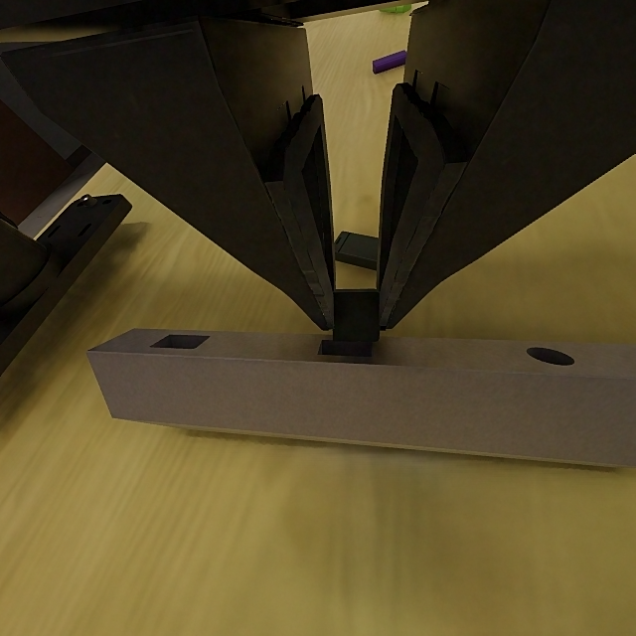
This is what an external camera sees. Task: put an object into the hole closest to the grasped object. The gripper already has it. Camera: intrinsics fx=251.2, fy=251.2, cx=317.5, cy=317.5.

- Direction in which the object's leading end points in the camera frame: [0.04, 0.97, 0.25]
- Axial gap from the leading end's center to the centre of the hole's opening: 0.8 mm
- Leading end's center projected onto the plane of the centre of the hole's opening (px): [355, 339]
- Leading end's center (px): [355, 338]
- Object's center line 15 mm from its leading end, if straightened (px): [356, 298]
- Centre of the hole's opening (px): [345, 347]

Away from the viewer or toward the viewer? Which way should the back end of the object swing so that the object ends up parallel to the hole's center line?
Toward

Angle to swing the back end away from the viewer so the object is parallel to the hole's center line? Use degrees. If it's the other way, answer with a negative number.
-6
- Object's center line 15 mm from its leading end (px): [355, 297]
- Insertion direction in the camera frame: [0.03, 0.93, 0.35]

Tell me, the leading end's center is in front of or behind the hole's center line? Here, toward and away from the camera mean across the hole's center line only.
Behind

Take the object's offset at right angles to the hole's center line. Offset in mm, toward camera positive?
-6.5 mm
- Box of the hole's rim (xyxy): [317, 339, 374, 357]

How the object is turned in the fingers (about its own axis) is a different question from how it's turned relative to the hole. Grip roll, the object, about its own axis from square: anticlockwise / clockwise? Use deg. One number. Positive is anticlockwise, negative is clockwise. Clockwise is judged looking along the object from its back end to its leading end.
0
